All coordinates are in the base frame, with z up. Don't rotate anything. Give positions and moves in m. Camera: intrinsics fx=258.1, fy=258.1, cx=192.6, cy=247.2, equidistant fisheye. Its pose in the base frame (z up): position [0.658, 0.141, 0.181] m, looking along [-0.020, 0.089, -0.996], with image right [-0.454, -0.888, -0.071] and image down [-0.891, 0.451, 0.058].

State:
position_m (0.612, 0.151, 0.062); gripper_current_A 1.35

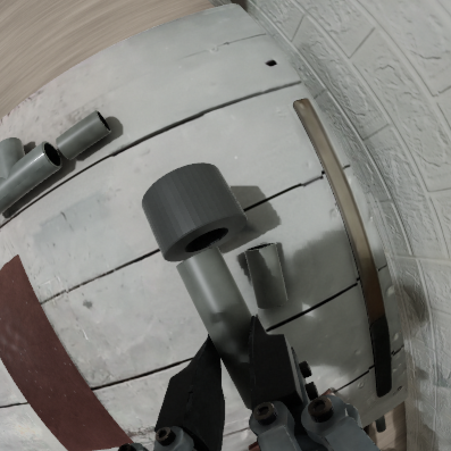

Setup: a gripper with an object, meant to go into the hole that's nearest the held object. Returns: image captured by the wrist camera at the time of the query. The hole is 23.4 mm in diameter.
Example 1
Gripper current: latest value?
1.35 A
